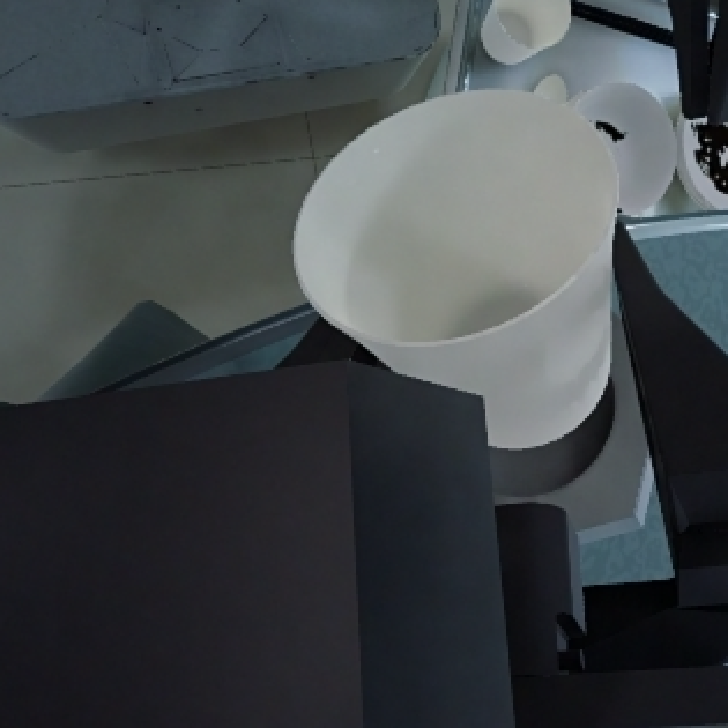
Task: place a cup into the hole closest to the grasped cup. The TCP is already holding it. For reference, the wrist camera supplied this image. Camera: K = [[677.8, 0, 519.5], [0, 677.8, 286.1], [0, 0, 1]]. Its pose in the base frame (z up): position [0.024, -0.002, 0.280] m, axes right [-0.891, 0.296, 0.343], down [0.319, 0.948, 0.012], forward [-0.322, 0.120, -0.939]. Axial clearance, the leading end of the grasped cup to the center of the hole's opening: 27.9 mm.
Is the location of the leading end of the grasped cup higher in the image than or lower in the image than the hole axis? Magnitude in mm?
2.2 mm higher
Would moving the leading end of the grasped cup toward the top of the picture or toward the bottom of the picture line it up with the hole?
Down
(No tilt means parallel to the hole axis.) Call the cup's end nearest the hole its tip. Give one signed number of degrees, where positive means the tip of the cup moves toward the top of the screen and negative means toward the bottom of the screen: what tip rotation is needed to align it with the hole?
10
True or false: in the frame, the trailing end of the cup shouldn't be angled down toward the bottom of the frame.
False
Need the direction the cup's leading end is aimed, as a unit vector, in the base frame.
[-0.26, 0.69, -0.67]
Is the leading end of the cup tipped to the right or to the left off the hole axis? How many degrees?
0°
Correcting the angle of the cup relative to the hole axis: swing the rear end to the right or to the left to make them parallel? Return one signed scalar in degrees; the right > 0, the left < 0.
0
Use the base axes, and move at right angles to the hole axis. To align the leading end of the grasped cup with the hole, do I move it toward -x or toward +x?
+x
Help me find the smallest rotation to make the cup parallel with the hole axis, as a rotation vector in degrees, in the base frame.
[-9, 2, 5]
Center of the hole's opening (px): (523, 402)
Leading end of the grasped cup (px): (523, 368)
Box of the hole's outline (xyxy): [436, 317, 615, 497]
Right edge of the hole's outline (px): (615, 397)
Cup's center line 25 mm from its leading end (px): (503, 322)
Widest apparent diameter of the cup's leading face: 173 px
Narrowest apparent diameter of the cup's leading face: 149 px
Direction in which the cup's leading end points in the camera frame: [0.21, 0.57, 0.80]
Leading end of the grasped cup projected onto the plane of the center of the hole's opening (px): (541, 394)
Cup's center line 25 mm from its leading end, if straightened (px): (502, 338)
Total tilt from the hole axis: 10°
